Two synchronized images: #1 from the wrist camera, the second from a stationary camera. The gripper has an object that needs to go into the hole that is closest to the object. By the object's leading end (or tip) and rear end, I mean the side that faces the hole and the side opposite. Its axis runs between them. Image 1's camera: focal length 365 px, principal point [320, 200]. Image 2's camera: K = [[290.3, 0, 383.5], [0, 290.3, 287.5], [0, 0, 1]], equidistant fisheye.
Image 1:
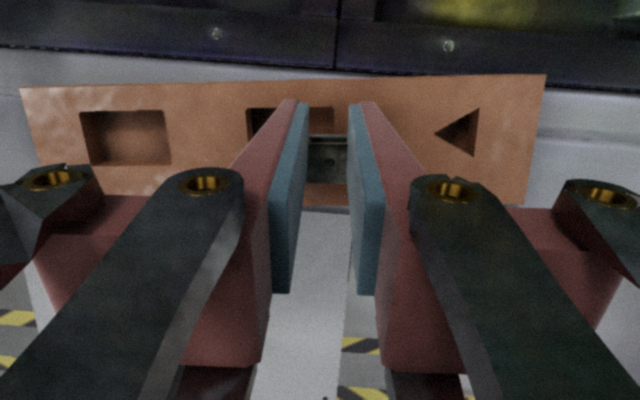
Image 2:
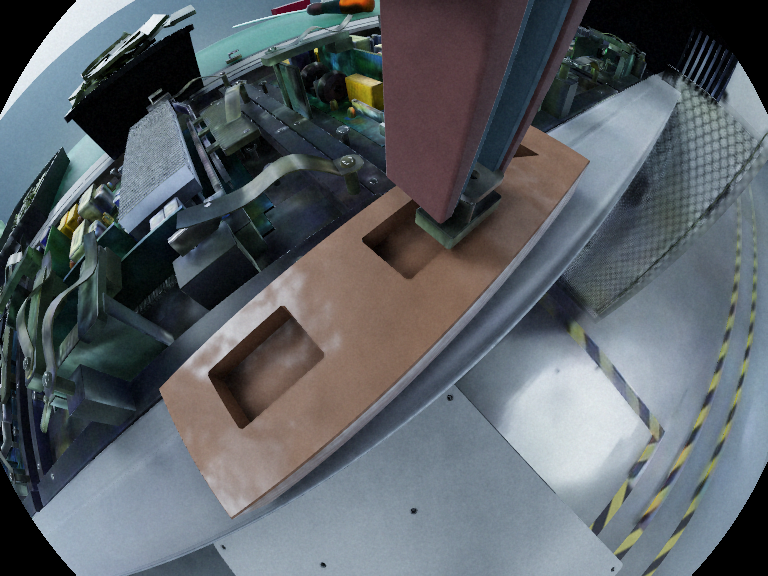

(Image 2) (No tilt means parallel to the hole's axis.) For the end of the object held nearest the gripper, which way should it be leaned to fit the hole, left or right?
left
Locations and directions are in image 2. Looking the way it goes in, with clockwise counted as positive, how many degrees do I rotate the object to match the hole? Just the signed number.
-2
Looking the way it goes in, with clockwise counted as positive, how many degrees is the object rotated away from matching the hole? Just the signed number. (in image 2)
+2
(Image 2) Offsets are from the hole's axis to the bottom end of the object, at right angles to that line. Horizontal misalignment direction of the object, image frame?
right
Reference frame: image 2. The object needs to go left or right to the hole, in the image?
Left
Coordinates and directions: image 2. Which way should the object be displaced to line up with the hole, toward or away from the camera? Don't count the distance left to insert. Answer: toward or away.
toward
